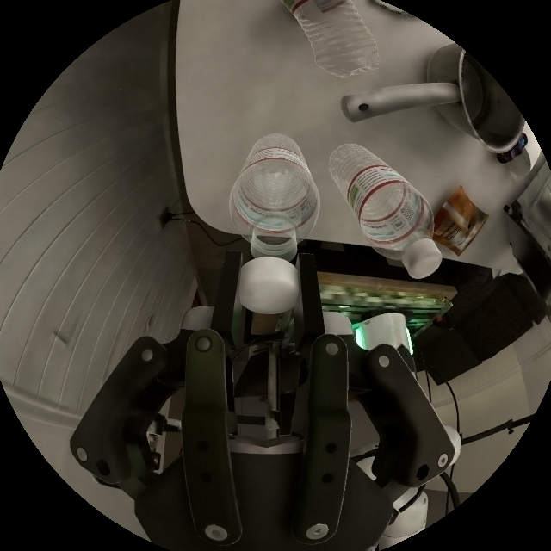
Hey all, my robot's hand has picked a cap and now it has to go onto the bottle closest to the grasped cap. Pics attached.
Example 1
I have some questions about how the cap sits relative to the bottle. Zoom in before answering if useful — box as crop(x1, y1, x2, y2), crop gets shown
crop(210, 200, 360, 350)
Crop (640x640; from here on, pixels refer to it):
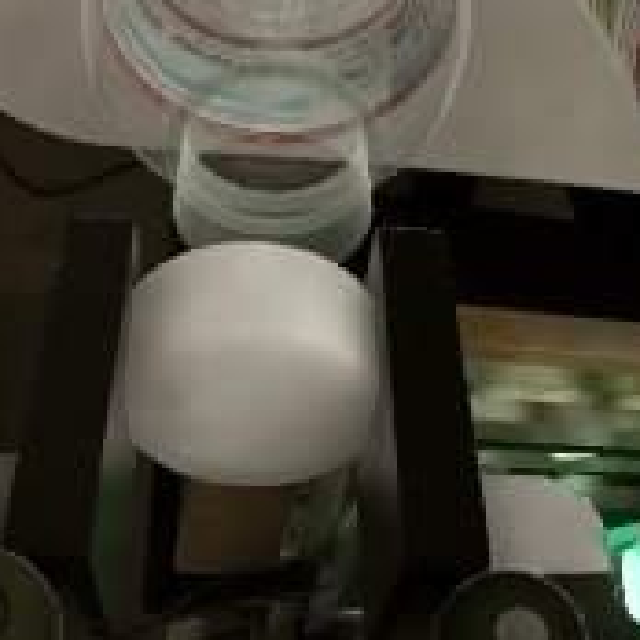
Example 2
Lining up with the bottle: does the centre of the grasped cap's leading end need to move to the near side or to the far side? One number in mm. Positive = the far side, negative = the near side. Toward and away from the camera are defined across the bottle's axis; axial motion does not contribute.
-1.9
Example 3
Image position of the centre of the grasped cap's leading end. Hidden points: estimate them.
[251, 336]
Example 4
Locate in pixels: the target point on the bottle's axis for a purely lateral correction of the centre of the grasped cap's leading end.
[269, 325]
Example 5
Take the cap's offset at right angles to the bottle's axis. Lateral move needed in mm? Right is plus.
1.8 mm
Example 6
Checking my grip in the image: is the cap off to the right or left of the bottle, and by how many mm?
Left, 1.8 mm
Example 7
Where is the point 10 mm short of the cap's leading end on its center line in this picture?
[249, 411]
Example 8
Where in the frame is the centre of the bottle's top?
[273, 157]
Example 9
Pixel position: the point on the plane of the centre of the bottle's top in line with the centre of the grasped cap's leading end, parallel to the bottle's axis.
[259, 168]
